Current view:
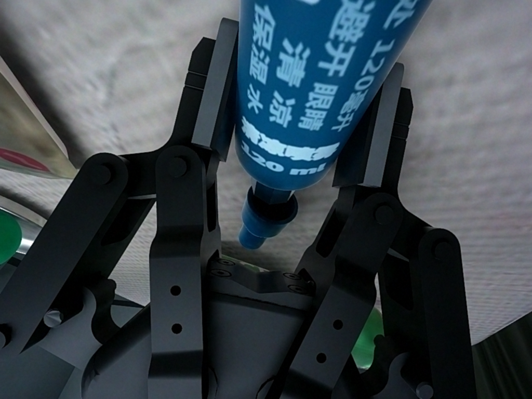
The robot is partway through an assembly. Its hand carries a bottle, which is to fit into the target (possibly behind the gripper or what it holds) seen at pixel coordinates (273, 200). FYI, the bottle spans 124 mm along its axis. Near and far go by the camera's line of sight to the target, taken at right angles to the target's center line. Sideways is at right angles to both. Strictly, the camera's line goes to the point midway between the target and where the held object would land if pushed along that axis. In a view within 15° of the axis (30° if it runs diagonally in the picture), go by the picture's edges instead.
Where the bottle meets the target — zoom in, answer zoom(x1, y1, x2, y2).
zoom(170, 10, 400, 240)
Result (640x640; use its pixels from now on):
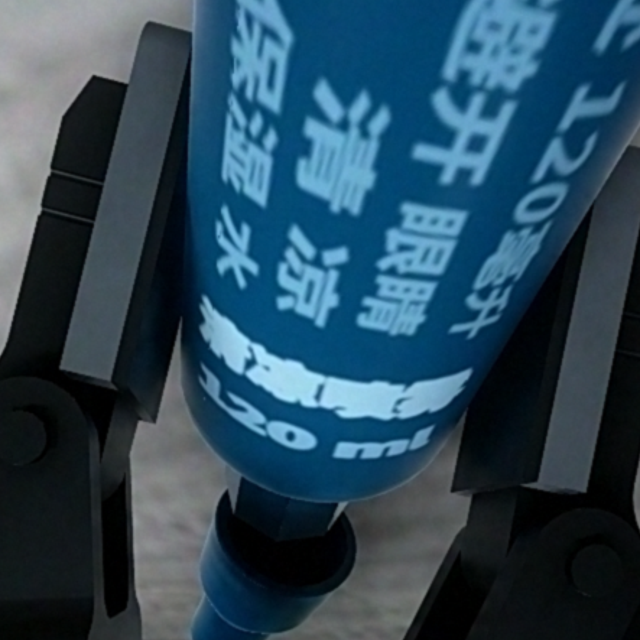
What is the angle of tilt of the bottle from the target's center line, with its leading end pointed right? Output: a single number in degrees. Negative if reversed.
7
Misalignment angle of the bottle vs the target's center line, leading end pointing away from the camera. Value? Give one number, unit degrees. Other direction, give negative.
9
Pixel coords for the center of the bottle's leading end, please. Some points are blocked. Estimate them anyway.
(286, 488)
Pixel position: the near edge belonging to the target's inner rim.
(263, 576)
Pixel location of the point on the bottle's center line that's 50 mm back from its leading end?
(360, 241)
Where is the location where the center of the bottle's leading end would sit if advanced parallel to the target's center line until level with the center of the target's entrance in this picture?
(271, 516)
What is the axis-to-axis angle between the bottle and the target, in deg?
11°
